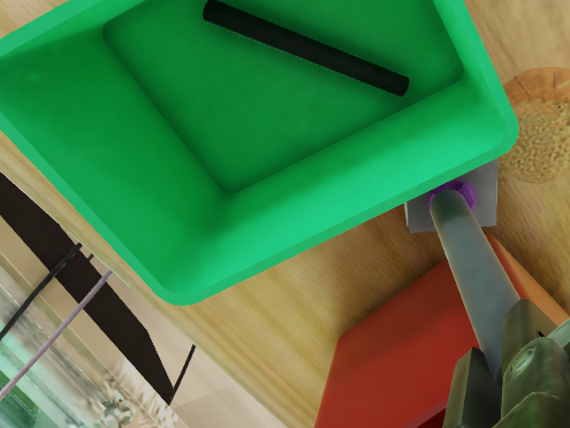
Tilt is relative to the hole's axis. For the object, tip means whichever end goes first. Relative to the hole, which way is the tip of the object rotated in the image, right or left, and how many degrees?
Left, 4 degrees
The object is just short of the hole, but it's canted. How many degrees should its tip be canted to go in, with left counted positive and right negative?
-4°
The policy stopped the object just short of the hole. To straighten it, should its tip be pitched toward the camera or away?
Its tip should be pitched toward the camera.
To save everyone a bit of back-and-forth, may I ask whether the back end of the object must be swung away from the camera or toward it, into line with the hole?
Away
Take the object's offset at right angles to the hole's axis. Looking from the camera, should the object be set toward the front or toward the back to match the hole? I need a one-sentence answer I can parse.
It should be set toward the back.
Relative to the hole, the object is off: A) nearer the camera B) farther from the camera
A
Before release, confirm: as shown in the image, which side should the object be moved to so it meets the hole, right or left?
Right
